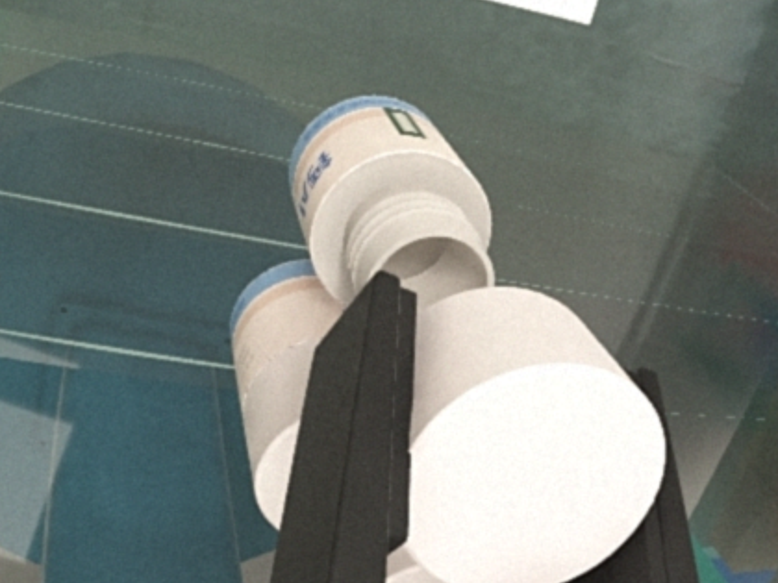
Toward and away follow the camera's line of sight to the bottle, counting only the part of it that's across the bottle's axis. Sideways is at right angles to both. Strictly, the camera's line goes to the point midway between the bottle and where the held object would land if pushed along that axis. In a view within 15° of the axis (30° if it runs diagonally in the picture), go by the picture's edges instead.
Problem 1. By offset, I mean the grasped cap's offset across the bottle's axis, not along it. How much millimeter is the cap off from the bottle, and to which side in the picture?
0.7 mm to the left

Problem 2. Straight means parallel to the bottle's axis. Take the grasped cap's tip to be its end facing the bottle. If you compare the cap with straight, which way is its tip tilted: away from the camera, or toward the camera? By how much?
Away from the camera, 6 degrees

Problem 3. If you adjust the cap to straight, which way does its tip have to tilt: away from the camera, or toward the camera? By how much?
Toward the camera, 6 degrees
